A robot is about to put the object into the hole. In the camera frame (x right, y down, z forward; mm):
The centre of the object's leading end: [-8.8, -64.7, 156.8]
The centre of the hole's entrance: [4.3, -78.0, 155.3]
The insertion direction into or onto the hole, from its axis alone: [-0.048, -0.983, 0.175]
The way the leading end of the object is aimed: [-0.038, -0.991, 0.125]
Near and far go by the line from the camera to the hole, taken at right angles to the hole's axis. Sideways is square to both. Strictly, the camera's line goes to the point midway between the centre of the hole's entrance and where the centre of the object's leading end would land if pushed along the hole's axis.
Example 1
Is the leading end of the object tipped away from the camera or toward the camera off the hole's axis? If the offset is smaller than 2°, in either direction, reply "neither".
Toward

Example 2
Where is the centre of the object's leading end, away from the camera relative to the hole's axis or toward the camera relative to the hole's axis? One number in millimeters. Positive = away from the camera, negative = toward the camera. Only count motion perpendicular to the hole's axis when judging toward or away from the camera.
3.6

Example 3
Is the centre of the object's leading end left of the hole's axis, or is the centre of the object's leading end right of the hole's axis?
Left

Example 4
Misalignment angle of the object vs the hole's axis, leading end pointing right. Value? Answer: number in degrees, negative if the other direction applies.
1
